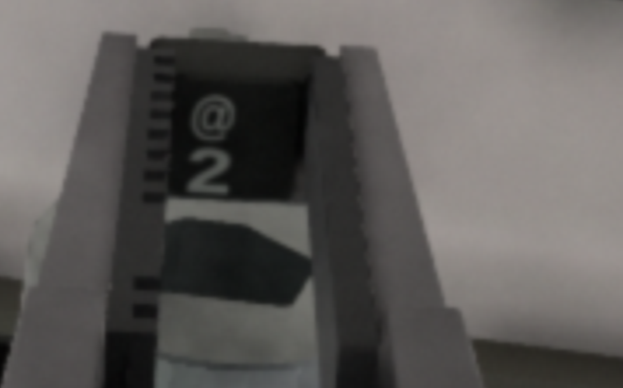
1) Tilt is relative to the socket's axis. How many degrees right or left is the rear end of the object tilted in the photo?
4° left.
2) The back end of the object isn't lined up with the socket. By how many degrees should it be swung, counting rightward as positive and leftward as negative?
+4°
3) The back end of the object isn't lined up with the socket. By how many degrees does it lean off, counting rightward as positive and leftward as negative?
-4°
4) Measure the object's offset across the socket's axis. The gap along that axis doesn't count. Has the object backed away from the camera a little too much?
No
